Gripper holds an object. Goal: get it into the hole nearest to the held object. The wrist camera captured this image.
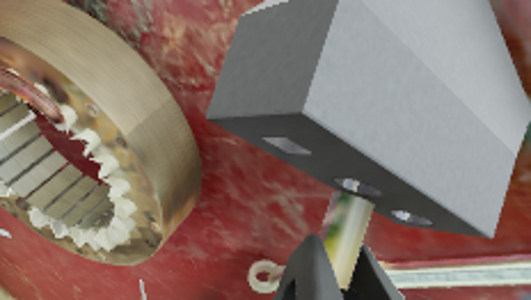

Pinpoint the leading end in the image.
(353,199)
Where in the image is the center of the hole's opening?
(357,186)
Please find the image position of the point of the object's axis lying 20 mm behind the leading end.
(333,261)
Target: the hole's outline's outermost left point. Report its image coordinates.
(334,179)
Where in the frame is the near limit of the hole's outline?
(359,181)
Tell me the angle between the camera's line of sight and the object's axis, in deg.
79.7 degrees
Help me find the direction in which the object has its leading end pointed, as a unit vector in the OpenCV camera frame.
[0.30, -0.95, 0.06]
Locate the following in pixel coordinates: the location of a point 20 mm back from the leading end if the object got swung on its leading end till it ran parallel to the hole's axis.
(333,261)
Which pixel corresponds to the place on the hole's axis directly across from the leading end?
(355,194)
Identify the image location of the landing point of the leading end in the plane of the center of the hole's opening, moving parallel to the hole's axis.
(355,192)
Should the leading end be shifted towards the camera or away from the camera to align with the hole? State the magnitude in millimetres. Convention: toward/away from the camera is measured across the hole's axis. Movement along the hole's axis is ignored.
Hard to tell from this view: somewhere between 18 mm towards and 5 mm towards. A closer look or another angle would help.
